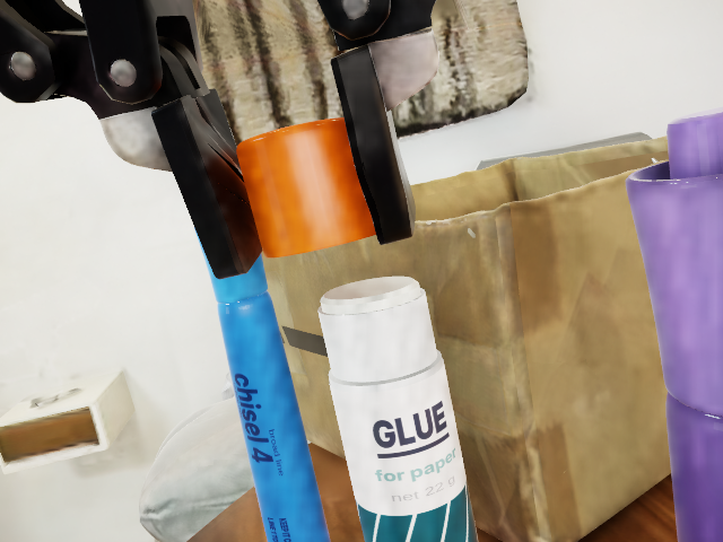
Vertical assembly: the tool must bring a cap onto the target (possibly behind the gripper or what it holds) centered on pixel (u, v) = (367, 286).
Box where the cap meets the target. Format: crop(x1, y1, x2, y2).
crop(200, 90, 470, 360)
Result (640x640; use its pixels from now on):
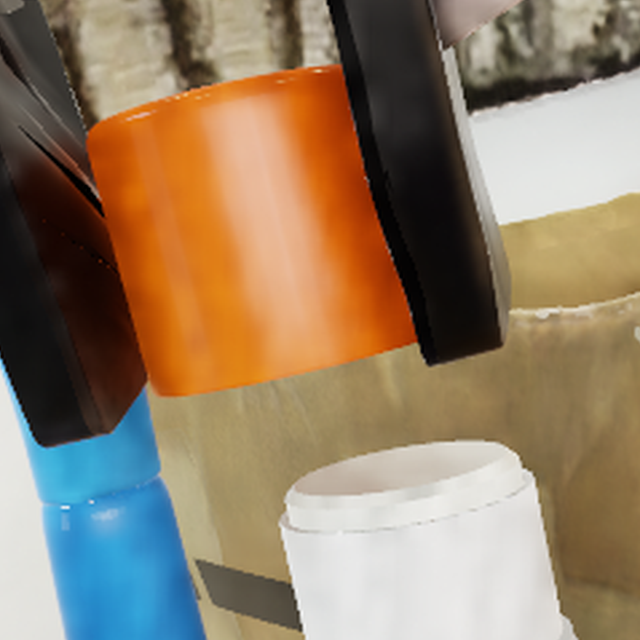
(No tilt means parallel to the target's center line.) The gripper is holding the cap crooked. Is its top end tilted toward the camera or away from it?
away
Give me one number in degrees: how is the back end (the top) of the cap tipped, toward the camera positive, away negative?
-2°
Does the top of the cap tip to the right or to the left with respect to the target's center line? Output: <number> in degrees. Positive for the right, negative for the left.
-2
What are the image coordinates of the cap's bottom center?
(297, 363)
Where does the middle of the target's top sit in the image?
(397, 466)
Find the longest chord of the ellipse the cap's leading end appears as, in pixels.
294 px
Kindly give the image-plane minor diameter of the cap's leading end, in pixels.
21 px
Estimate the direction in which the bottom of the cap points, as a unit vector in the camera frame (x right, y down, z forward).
[0.22, 0.97, 0.13]
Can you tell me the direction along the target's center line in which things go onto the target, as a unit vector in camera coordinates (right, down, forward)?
[0.19, 0.97, 0.16]
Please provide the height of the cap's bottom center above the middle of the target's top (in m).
0.0117 m
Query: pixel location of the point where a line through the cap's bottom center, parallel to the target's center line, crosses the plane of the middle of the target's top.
(321, 482)
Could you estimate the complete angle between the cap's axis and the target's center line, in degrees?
2°
